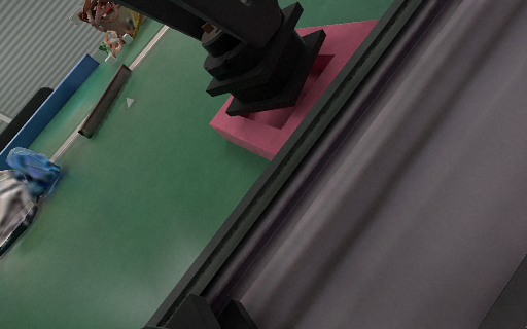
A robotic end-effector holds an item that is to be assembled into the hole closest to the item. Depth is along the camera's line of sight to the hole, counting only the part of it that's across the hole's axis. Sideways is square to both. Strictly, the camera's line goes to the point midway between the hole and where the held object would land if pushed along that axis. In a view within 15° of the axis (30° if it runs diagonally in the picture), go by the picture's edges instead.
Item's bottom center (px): (275, 78)
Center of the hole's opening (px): (277, 87)
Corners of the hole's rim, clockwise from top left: (275, 54), (335, 54), (280, 129), (231, 113)
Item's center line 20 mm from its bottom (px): (248, 47)
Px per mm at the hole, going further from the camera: 1.0
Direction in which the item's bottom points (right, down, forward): [0.62, 0.51, 0.59]
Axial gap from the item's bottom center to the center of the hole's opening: 6.2 mm
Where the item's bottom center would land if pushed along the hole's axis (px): (282, 87)
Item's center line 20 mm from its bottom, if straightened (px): (249, 47)
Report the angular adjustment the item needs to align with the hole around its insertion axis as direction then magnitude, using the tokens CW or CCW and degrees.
CW 17
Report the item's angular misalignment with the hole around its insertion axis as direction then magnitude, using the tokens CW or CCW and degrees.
CCW 17
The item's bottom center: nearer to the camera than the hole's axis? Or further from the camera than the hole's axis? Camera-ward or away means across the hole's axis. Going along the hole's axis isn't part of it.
Nearer
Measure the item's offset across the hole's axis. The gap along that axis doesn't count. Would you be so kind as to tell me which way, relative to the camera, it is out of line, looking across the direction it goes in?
Toward the camera
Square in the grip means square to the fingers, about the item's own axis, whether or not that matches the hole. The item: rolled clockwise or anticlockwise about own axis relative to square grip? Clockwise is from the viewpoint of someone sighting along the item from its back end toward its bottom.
Anticlockwise
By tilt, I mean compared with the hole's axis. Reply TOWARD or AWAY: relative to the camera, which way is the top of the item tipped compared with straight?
AWAY
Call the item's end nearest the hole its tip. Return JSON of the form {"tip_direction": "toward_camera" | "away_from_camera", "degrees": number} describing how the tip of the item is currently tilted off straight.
{"tip_direction": "toward_camera", "degrees": 2}
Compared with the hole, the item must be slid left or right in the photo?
Left
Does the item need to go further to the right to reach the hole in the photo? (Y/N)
N
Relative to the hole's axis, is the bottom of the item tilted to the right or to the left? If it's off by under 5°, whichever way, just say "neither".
neither
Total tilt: 2°
